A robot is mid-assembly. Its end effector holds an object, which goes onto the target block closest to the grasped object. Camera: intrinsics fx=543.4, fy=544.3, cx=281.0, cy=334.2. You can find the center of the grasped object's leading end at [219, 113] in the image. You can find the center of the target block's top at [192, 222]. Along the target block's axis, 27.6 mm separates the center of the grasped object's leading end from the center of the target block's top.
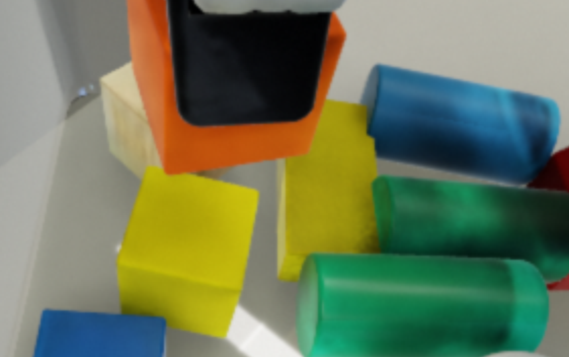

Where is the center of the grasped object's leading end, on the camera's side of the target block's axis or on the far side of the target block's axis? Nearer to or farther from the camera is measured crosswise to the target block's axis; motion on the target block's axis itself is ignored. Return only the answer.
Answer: far side

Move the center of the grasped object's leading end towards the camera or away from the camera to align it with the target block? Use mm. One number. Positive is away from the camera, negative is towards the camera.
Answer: -8.1

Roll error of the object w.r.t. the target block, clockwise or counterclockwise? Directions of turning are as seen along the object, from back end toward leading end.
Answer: counterclockwise

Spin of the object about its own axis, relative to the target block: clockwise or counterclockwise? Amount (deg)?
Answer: 27 degrees counterclockwise

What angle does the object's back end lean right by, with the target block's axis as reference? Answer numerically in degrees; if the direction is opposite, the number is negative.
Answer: 0

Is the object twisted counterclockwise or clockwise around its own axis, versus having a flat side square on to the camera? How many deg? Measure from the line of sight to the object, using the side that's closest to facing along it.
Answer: 21 degrees counterclockwise

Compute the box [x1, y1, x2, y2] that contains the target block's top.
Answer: [113, 161, 261, 288]

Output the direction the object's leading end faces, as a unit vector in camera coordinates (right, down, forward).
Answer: [-0.18, 0.41, 0.90]

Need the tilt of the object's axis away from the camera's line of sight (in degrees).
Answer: 46

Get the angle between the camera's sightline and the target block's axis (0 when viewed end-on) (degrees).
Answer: 36

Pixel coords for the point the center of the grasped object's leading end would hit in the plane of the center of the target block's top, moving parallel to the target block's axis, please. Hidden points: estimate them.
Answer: [211, 198]
